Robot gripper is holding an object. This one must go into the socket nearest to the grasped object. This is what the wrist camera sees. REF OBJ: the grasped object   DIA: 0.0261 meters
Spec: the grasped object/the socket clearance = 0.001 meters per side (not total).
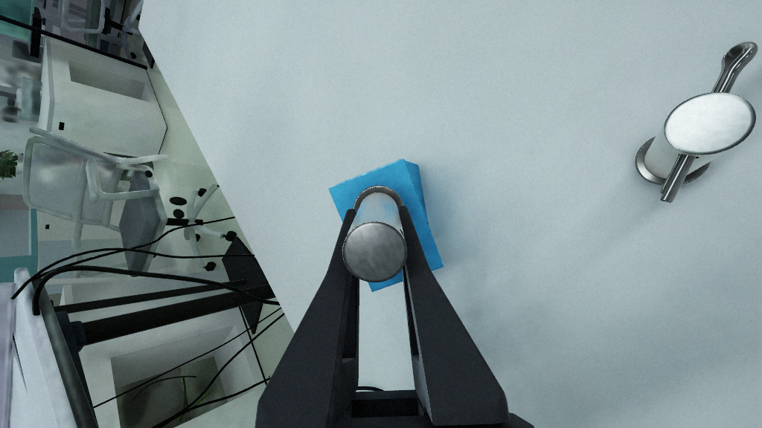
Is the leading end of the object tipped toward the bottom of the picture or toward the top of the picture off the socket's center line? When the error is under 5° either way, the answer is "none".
none
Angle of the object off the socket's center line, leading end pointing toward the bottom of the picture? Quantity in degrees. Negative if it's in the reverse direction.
-1
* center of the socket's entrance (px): (378, 210)
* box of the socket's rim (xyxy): [353, 185, 403, 234]
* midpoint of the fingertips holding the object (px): (377, 211)
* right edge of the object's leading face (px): (404, 210)
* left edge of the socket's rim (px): (353, 210)
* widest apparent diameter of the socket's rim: 50 px
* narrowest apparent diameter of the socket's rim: 49 px
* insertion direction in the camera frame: [0.02, -0.19, 0.98]
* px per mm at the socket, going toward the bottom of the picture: 1.8
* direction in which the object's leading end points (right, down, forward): [0.01, -0.21, 0.98]
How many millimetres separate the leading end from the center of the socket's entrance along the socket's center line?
Hard to tell from nearly end-on: about 0 to 17 mm. A look from the side would settle it.
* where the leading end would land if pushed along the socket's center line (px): (379, 206)
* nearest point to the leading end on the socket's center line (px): (378, 213)
